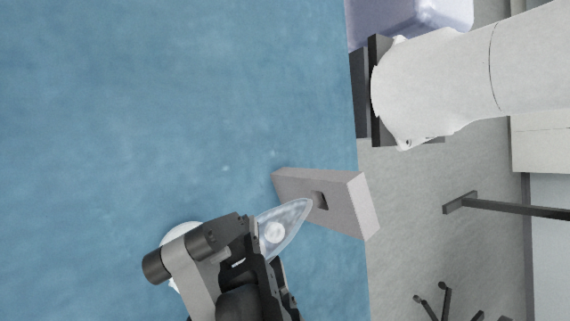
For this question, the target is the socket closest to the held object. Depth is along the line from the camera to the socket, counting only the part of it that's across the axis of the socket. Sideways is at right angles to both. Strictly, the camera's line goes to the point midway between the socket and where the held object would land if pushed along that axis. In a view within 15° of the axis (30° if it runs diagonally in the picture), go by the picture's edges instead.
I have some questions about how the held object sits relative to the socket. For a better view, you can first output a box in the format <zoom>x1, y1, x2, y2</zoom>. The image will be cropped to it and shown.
<zoom>260, 160, 370, 270</zoom>
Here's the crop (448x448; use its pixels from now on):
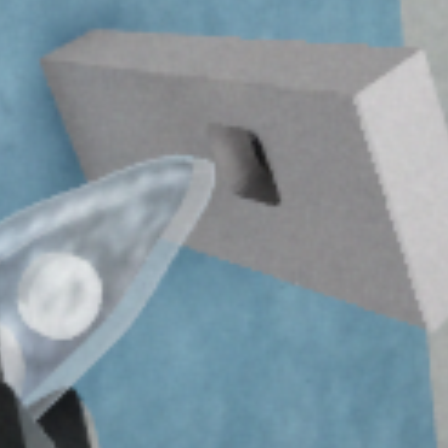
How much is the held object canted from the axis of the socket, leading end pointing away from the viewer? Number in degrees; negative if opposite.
-4
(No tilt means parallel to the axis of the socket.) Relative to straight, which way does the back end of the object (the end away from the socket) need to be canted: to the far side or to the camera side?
Camera side
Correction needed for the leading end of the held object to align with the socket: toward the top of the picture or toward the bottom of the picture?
down
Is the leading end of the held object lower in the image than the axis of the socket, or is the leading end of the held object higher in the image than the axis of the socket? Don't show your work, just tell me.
higher
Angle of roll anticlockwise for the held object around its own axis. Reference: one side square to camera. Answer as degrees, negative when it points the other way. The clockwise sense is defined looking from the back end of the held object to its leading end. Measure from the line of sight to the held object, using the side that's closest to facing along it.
-26
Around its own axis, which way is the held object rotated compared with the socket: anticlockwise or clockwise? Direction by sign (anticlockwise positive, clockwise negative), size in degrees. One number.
4
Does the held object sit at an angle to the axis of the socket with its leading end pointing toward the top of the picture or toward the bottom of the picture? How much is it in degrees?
up, 5 degrees
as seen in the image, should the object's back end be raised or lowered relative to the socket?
it should be raised.
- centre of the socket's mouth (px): (242, 163)
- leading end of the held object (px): (200, 162)
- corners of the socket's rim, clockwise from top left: (202, 121), (257, 130), (284, 208), (228, 194)
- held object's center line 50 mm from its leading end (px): (26, 306)
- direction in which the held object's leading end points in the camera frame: [0.74, -0.51, 0.44]
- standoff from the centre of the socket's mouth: 8.7 mm
